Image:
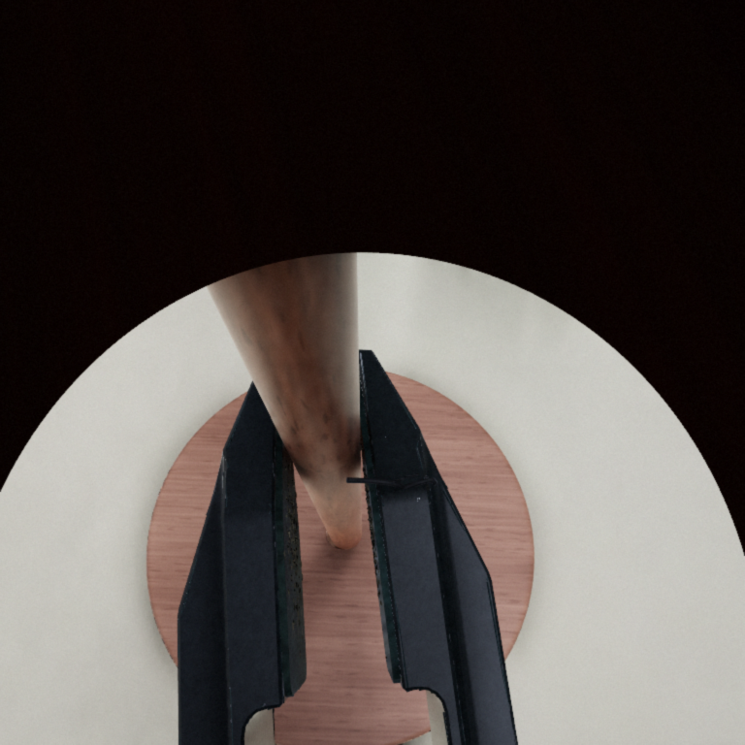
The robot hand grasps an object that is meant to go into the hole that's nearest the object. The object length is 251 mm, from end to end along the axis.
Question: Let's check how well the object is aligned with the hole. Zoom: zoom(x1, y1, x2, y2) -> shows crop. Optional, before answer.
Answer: zoom(300, 470, 410, 580)
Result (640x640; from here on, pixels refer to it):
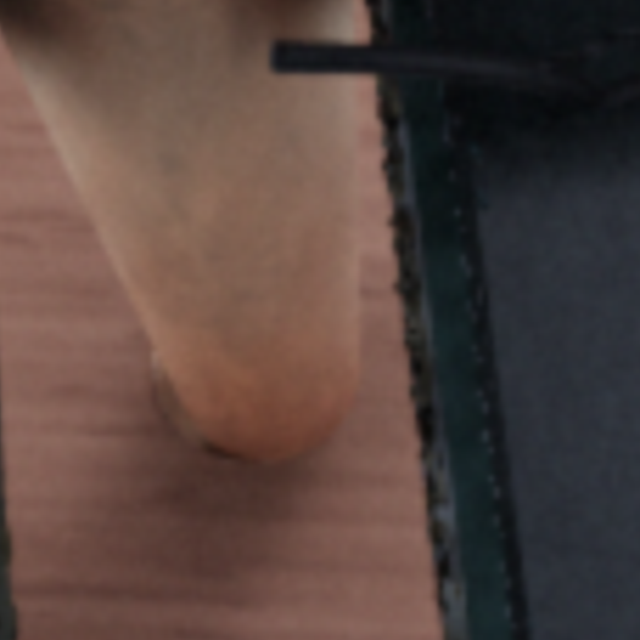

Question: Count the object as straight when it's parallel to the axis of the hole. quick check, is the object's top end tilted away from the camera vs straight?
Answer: no

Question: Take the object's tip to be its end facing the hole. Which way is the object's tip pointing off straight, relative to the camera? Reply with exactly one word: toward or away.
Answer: away

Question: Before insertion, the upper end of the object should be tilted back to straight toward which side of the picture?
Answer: Right

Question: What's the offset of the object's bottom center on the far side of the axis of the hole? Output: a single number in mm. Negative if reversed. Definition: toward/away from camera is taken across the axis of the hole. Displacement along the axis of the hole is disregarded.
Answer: -1
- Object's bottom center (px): [267, 363]
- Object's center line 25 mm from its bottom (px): [257, 319]
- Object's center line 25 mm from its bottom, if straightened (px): [271, 242]
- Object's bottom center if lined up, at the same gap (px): [250, 342]
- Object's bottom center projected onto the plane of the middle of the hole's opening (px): [266, 380]
